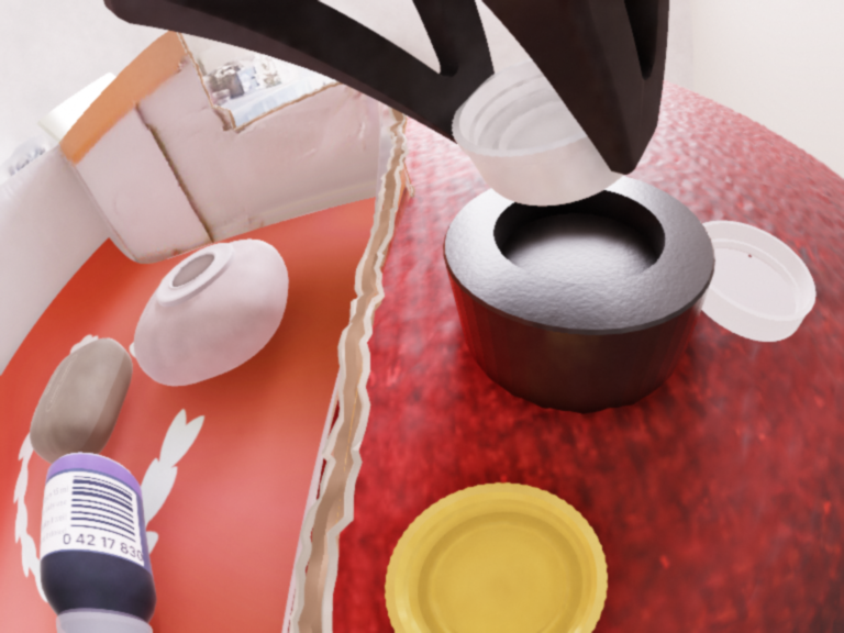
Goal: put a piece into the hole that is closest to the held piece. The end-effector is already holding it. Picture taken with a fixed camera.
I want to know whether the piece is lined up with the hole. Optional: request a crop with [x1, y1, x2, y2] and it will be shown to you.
[420, 70, 770, 420]
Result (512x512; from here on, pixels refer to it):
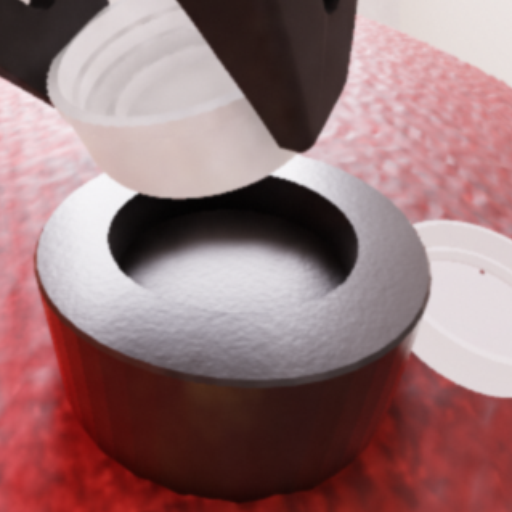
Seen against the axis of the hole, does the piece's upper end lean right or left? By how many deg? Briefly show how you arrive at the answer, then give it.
Leading end at [204, 115]
10 mm back along its center line: [181, 58]
If it were straight, that would be at [197, 46]
The difference has a component of 16.4 px left
At about 7.68 px/mm, that's 16.4 / 7.68 = 2.1 mm
Its upper end leans asin(2.1 / 10) = 12° that way, so its leading end points right
Final answer: 12 deg left
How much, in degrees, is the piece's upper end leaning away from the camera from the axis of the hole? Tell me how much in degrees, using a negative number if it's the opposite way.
-18
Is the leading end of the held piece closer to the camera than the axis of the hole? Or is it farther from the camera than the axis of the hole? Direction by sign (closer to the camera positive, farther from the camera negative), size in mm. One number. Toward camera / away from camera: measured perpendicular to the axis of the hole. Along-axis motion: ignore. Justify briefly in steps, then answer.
Leading end at [204, 115], hole at [233, 227]
Gap along the axis ≈ 16.8 mm
Pushed straight in, it lands at [210, 218]
Its miss has a component of 8.9 px farther from the camera
Scale that way ≈ 3.46 px/mm
Offset = 8.9 / 3.46 = 2.6 mm
Final answer: -2.6
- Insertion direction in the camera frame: [0.25, 0.69, 0.68]
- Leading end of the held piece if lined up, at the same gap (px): [230, 122]
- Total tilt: 22 deg
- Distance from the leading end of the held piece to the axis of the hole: 4.4 mm
